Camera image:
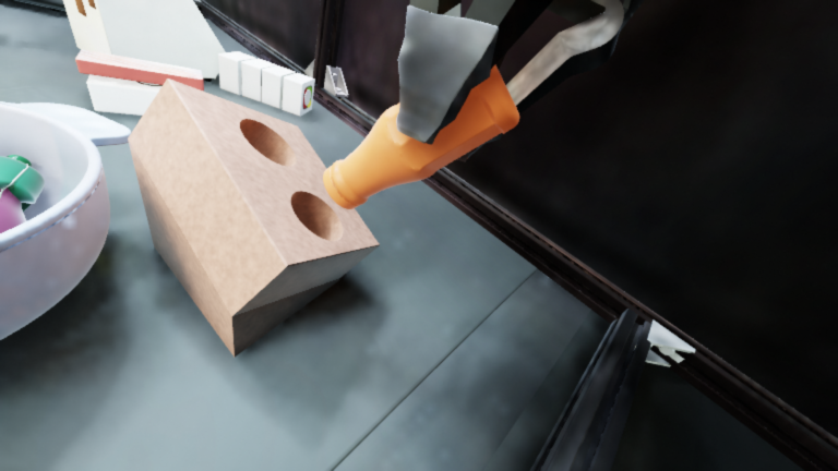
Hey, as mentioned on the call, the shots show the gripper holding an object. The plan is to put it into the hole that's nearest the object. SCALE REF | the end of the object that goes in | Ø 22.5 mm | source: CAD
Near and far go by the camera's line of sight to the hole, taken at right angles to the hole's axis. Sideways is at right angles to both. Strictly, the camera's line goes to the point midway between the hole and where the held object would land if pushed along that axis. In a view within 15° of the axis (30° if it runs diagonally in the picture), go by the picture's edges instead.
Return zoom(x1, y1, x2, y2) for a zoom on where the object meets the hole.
zoom(160, 0, 510, 350)
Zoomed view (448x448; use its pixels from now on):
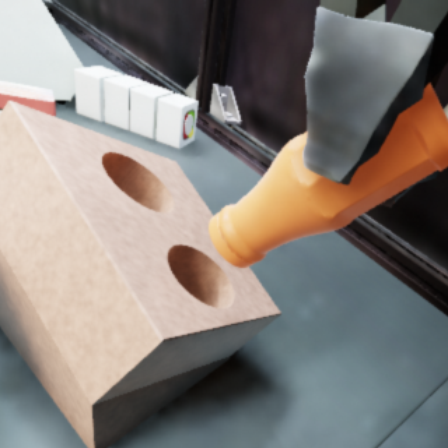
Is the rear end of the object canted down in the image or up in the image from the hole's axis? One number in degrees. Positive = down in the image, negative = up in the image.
+9
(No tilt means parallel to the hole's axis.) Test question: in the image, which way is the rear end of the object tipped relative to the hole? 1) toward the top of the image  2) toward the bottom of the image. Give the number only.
2
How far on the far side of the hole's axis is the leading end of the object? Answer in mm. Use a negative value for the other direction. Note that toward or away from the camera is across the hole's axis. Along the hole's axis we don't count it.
-0.7
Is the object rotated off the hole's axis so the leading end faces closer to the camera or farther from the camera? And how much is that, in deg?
farther, 10°
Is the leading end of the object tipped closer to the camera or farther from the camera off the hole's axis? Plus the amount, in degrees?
farther, 10°
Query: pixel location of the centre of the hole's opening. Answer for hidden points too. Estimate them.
(203, 276)
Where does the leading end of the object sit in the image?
(230, 242)
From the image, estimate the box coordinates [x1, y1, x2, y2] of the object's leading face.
[207, 216, 251, 269]
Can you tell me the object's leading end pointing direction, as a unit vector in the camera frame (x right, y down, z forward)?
[-0.82, 0.40, 0.42]
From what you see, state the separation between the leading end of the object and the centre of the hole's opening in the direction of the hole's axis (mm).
16.9 mm
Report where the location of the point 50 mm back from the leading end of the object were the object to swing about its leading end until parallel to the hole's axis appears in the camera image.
(343, 135)
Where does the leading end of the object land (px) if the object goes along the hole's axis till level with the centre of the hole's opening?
(198, 273)
